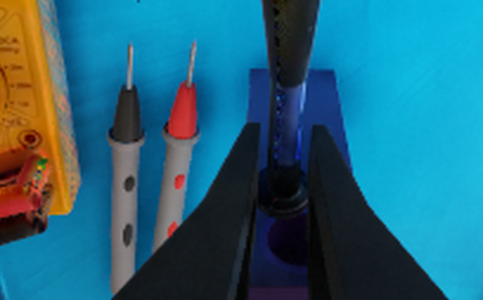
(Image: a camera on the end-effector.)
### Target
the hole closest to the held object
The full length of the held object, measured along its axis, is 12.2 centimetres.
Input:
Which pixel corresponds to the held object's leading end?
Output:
[282, 196]
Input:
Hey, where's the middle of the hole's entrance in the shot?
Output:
[301, 238]
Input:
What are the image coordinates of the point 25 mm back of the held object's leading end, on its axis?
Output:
[285, 123]
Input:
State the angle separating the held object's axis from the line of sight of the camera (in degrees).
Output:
37
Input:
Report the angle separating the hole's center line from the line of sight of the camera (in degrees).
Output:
44
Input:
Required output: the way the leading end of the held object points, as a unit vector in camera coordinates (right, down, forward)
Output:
[-0.03, 0.76, 0.65]
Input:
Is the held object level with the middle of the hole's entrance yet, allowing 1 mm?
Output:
no
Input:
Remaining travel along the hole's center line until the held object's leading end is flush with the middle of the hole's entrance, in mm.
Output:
11.4 mm
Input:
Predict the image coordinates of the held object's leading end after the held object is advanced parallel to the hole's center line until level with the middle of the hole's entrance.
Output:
[281, 232]
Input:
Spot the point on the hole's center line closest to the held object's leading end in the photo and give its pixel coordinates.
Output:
[303, 202]
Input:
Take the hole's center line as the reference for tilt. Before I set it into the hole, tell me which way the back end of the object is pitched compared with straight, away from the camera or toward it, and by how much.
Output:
Toward the camera by 11°
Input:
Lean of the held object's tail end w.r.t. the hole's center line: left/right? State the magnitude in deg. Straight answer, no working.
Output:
0°
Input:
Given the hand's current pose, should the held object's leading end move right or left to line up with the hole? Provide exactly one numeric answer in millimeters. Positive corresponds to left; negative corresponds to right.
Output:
-5.0
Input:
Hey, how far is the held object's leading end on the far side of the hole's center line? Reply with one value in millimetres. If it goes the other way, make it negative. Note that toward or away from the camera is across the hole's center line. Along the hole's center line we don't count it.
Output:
+1.6
